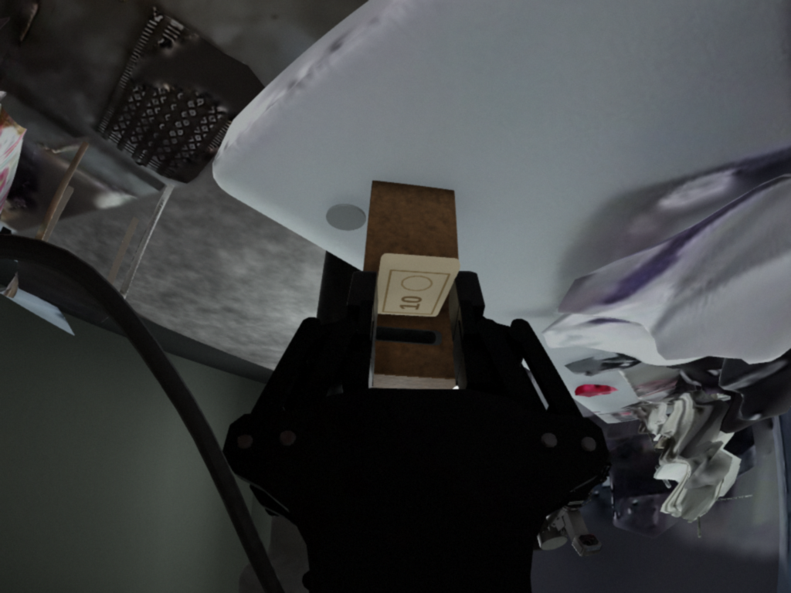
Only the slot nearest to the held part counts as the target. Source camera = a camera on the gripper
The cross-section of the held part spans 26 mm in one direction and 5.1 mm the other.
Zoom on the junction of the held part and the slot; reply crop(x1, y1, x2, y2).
crop(340, 240, 470, 370)
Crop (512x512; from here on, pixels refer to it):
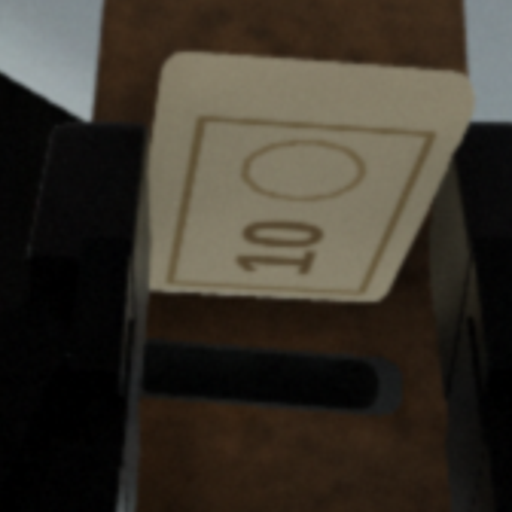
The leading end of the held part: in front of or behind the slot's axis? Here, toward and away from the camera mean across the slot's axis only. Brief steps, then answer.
Leading end at (260, 280), slot at (256, 376)
Gap along the axis ≈ 11.4 mm
Pushed straight in, it lands at (244, 324)
Its miss has a component of 44.9 px away from the viewer
Scale that way ≈ 8.53 px/mm
Offset = 44.9 / 8.53 = 5.3 mm
Answer: behind
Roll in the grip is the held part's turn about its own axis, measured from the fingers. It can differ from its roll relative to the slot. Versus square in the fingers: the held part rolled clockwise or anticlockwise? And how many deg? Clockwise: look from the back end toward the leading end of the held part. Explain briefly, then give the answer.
Across its leading end, its midline runs from (134, 273) to (384, 287)
Square in the fingers, that would run from (134, 272) to (384, 288)
So it's rolled about 1° anticlockwise
Answer: 1° anticlockwise
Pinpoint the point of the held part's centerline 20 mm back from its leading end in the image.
(290, 185)
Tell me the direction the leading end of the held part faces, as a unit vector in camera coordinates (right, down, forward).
[-0.11, 0.46, 0.88]
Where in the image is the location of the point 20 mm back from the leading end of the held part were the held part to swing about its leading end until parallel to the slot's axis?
(293, 188)
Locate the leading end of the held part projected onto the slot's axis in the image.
(273, 336)
